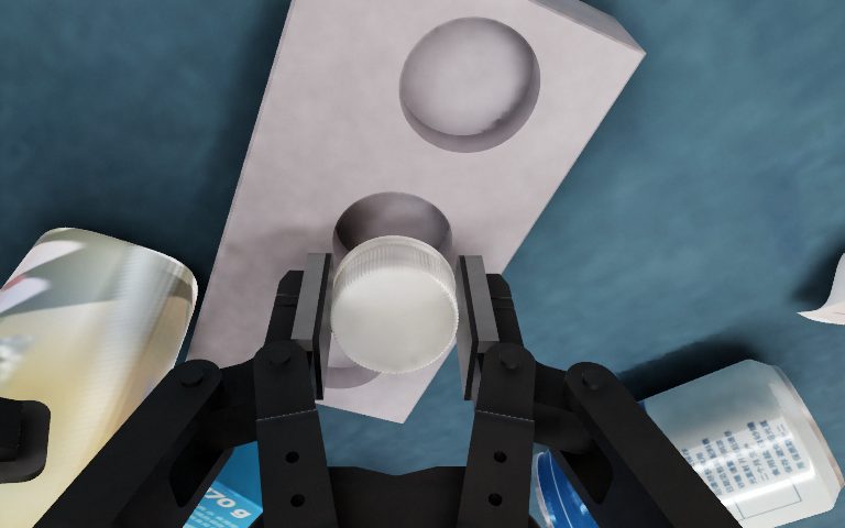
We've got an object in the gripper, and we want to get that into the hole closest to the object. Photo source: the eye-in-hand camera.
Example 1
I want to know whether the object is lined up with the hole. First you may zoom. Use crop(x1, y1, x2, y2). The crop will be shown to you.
crop(270, 120, 500, 350)
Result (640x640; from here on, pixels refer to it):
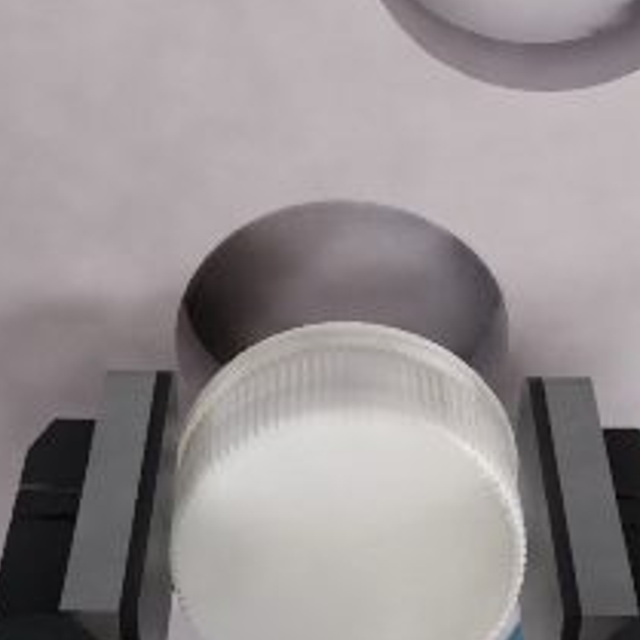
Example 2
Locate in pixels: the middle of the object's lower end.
x=346, y=476
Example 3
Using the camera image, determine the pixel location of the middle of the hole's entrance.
x=343, y=342
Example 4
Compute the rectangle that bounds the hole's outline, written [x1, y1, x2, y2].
[175, 201, 508, 467]
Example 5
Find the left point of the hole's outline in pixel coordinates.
x=174, y=343
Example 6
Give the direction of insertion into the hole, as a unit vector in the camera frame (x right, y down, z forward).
[-0.04, -0.62, 0.78]
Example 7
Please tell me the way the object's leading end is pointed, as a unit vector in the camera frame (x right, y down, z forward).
[-0.05, -0.46, 0.89]
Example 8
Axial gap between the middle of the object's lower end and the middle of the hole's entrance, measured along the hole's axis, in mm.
16.5 mm
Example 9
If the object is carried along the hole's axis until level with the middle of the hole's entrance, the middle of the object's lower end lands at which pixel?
x=346, y=382
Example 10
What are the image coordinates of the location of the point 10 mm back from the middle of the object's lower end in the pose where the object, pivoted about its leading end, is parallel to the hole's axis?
x=347, y=540
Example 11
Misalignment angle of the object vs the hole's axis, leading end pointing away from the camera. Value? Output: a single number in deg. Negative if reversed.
11
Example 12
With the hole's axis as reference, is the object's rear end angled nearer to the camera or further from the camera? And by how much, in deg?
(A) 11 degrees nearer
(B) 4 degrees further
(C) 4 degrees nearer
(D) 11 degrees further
A
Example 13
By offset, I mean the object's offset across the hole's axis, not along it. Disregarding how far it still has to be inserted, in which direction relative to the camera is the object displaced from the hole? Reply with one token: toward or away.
away
